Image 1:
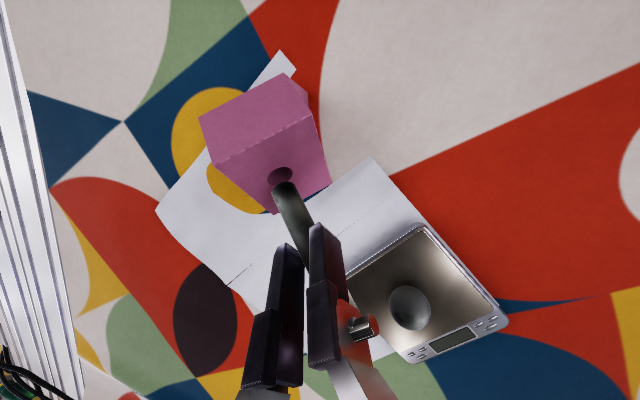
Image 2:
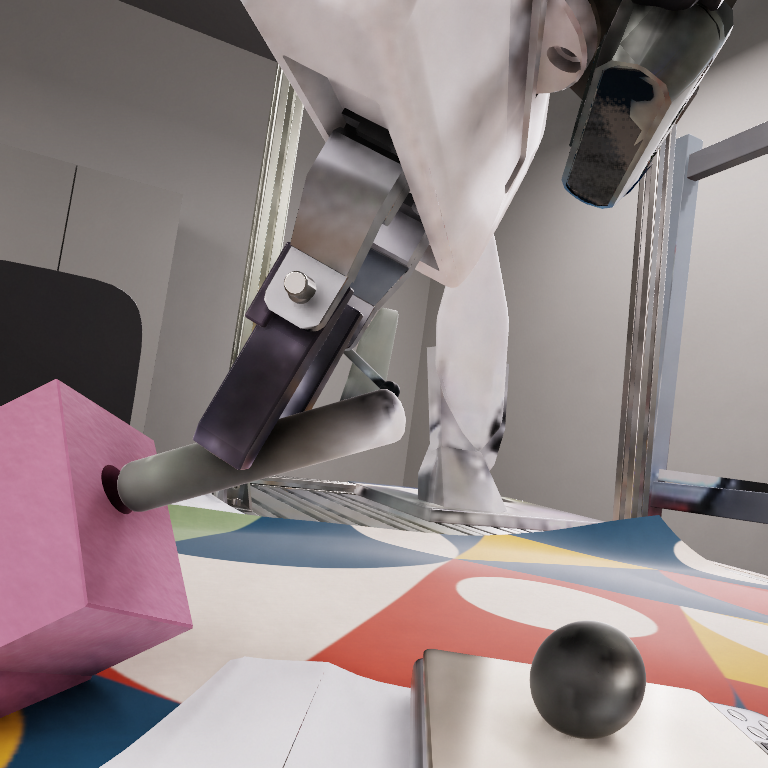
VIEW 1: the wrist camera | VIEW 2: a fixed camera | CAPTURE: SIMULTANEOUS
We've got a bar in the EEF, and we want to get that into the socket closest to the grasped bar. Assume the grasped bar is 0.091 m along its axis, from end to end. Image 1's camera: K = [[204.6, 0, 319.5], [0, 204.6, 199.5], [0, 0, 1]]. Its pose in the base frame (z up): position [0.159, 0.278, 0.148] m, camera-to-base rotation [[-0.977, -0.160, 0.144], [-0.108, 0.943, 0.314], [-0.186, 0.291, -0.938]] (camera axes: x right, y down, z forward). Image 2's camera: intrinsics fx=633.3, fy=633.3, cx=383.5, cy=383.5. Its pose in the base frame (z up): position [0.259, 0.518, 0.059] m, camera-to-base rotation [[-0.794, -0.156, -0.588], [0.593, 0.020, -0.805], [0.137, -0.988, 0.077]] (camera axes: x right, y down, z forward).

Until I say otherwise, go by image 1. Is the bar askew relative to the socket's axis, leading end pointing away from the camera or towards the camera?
towards
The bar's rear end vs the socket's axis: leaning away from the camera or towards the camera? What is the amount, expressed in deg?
away, 11.6°
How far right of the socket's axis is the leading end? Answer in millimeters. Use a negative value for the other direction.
-1.8
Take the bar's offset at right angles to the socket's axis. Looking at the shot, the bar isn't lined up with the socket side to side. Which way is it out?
Left
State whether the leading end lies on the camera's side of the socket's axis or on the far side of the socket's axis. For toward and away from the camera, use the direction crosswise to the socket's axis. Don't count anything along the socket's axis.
far side
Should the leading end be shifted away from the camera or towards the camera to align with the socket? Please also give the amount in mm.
towards, 2.9 mm
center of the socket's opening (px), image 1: (280, 176)
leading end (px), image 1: (280, 184)
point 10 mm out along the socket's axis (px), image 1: (286, 189)
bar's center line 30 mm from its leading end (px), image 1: (301, 227)
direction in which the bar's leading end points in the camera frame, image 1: [-0.46, -0.86, 0.24]
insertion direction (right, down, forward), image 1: [-0.45, -0.78, 0.43]
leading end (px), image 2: (124, 490)
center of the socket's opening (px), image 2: (118, 489)
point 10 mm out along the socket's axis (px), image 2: (146, 475)
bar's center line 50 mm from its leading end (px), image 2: (271, 448)
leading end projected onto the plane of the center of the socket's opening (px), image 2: (115, 494)
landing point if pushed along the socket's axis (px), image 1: (278, 180)
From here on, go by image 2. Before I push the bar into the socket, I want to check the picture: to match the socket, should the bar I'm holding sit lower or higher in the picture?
higher
